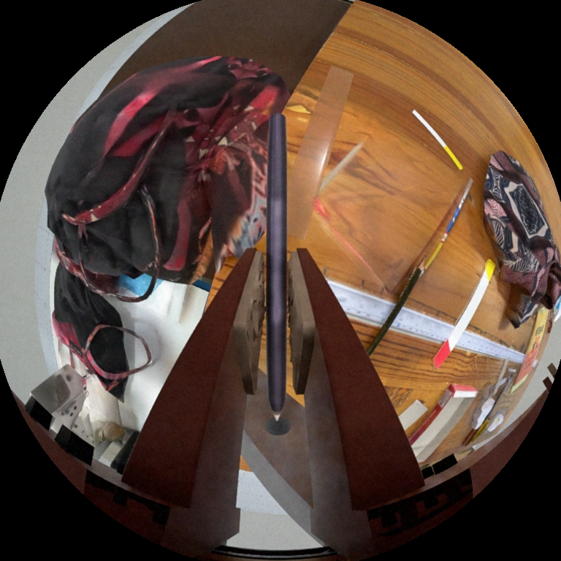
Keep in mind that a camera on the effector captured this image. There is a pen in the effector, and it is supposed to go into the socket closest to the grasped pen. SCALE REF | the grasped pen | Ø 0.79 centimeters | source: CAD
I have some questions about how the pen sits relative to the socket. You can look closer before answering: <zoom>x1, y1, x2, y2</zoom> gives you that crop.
<zoom>230, 380, 330, 480</zoom>
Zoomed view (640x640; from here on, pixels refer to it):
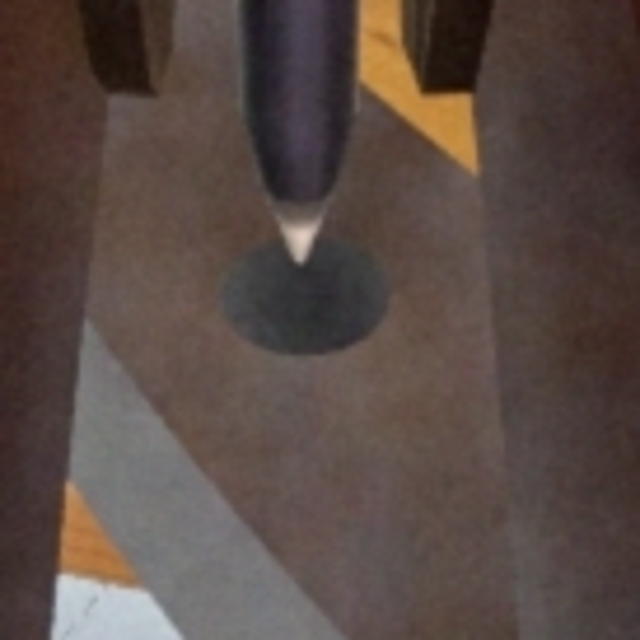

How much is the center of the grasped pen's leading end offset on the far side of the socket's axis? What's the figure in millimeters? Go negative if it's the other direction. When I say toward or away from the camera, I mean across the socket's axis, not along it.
2.8

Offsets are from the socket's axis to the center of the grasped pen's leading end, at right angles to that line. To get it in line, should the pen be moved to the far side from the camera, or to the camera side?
To the camera side, 2.8 mm.

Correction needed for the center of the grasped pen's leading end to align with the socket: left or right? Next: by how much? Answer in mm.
0.3 mm right

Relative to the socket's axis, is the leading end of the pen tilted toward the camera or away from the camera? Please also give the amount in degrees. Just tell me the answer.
0.6° toward

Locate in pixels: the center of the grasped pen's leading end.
[299, 258]

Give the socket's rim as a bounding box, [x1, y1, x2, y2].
[218, 235, 391, 356]

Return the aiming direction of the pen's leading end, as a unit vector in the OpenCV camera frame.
[0.00, 0.99, 0.13]

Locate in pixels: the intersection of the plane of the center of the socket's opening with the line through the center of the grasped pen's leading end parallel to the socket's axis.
[299, 266]
